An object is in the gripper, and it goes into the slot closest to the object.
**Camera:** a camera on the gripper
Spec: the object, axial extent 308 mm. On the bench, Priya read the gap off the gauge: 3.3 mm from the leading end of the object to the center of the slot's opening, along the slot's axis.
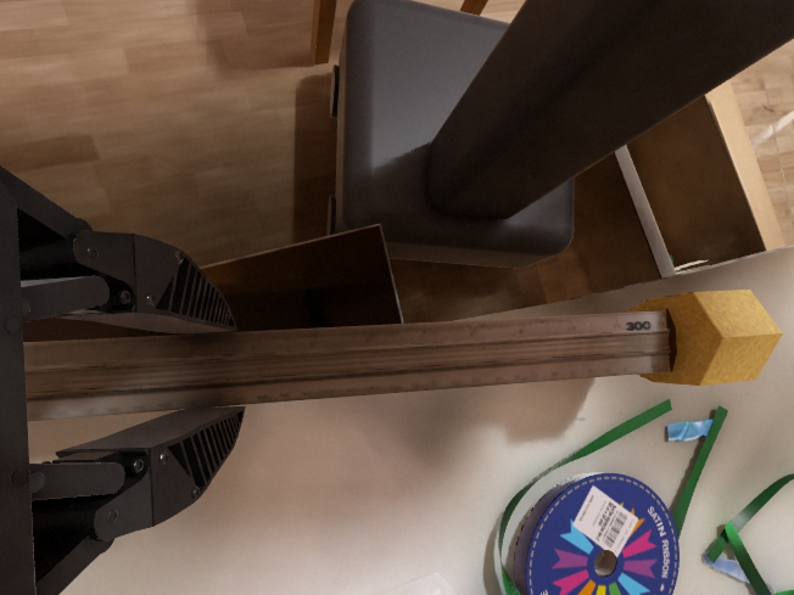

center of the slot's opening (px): (672, 340)
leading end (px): (667, 341)
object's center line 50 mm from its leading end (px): (579, 346)
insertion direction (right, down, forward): [0.97, -0.07, 0.24]
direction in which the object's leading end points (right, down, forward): [0.98, -0.06, 0.17]
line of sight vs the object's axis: 47°
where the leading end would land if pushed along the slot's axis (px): (672, 340)
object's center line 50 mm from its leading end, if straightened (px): (584, 347)
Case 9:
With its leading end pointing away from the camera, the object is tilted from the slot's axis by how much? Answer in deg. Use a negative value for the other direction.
-4
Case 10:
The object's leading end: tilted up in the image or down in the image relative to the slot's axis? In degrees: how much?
down, 1°
